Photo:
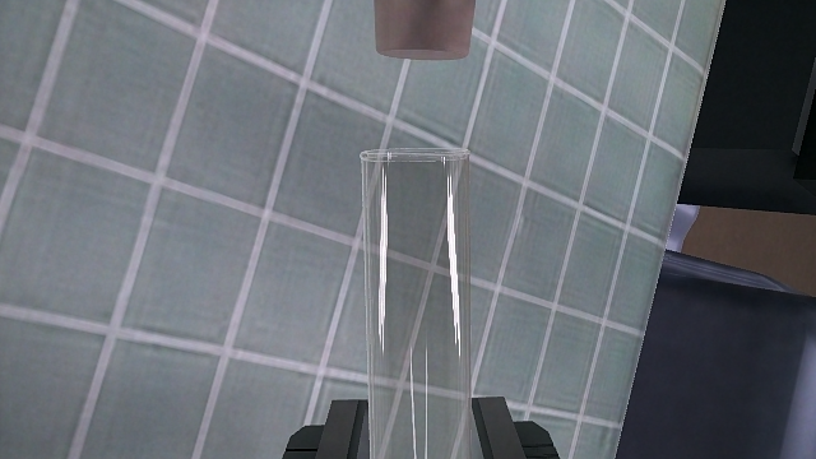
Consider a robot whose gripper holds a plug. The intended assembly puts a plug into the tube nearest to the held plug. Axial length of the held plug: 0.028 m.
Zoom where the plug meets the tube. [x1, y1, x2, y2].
[330, 0, 550, 220]
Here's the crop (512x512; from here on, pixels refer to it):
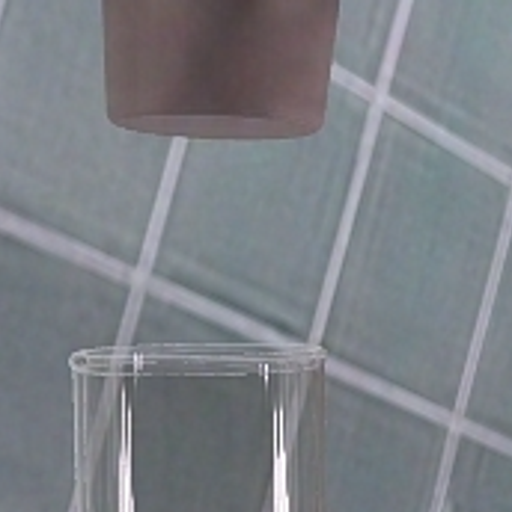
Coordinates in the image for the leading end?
(214, 128)
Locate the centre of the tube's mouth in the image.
(198, 350)
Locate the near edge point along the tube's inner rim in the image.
(197, 356)
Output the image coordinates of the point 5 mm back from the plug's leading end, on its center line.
(217, 57)
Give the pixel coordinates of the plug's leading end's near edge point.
(215, 114)
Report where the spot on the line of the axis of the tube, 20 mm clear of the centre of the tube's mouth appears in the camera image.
(193, 80)
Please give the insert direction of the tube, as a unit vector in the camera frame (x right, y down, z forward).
[0.02, 0.99, 0.15]
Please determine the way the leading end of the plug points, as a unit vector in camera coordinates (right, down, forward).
[-0.04, 0.99, 0.10]
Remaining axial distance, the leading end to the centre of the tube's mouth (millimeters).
16.1 mm
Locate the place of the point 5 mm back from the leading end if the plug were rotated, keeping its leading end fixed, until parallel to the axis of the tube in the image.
(213, 56)
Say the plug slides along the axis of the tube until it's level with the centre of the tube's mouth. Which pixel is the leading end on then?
(218, 354)
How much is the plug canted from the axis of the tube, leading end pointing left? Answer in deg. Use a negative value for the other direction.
+3.7
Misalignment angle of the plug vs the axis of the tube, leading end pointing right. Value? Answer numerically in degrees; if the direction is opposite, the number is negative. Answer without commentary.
-3.7
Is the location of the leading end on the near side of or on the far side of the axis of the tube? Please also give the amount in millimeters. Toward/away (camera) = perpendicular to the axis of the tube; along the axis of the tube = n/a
Can't tell exactly from this view: somewhere between 21.0 mm to the near side and 3.0 mm to the near side. A closer look or another angle would help.
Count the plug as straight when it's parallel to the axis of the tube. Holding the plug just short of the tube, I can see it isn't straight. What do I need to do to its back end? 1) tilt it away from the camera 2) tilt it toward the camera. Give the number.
2
